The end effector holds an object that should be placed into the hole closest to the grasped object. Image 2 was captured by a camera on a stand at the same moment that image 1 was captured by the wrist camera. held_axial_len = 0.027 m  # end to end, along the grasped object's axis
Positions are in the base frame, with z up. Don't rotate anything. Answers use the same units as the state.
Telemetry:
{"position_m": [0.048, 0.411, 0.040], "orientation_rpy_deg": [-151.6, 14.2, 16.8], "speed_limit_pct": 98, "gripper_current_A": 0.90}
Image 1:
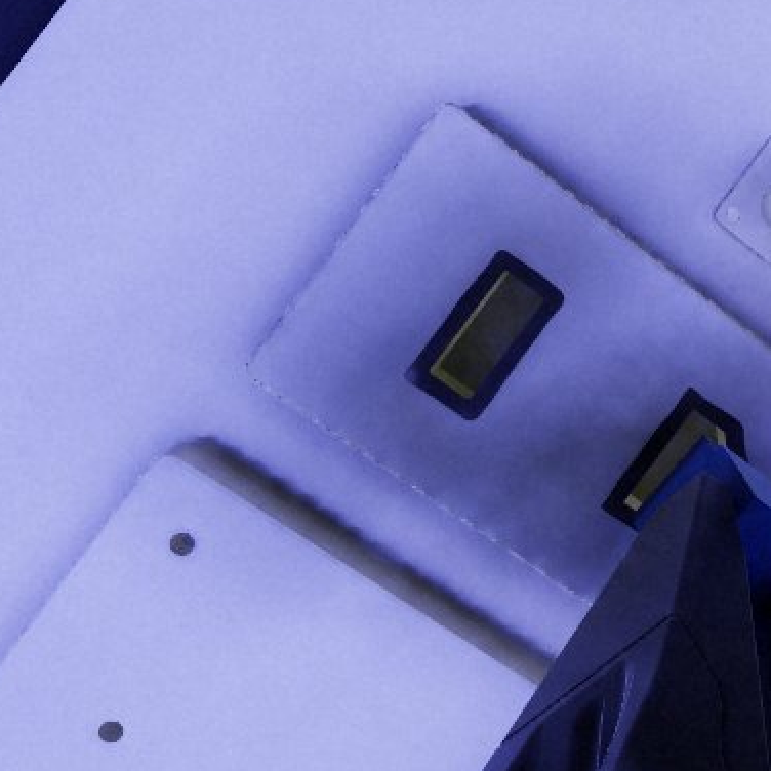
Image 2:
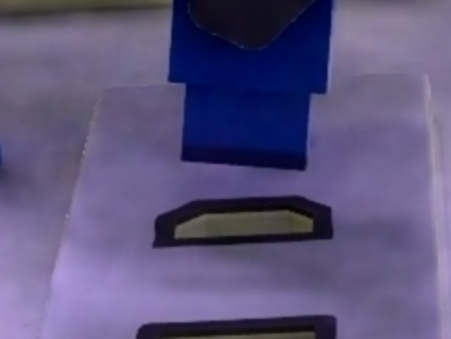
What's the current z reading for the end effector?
0.040 m

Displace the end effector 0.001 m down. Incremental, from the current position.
[0.000, 0.000, -0.001]
